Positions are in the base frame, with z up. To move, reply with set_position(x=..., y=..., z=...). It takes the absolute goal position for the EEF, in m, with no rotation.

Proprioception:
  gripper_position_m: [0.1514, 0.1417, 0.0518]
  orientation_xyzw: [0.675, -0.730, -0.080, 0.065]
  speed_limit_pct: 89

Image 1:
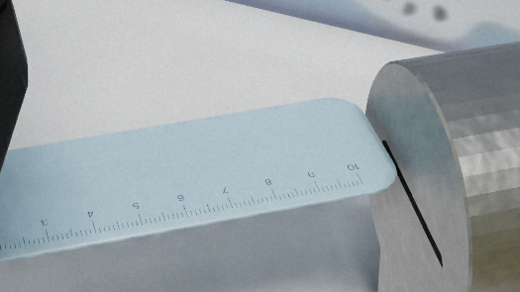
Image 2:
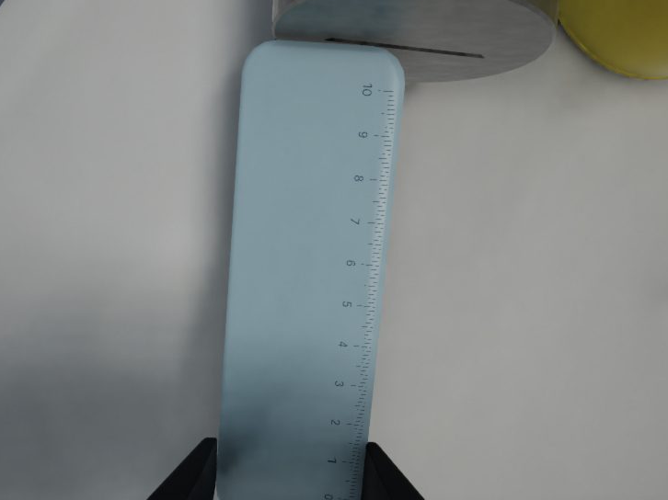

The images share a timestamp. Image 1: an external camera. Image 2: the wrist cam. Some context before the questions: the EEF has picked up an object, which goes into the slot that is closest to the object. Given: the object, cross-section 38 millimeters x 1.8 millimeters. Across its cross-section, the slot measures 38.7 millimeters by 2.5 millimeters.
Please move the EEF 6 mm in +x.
set_position(x=0.1574, y=0.1417, z=0.0518)
